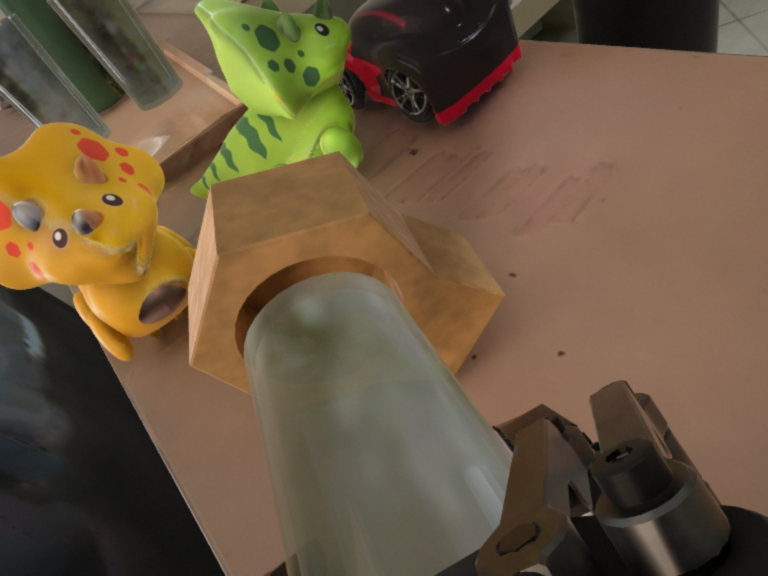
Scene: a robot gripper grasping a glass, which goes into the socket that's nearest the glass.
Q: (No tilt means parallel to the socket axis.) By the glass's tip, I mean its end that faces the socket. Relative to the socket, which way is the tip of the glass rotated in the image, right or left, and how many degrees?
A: Left, 5 degrees
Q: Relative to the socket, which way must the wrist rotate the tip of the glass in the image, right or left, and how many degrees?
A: Right, 5 degrees
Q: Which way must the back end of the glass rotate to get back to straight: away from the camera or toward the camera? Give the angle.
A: Away from the camera, 2°
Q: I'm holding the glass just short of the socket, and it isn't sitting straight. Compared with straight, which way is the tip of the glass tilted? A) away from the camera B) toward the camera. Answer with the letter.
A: A
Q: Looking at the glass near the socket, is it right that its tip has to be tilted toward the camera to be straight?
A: Yes
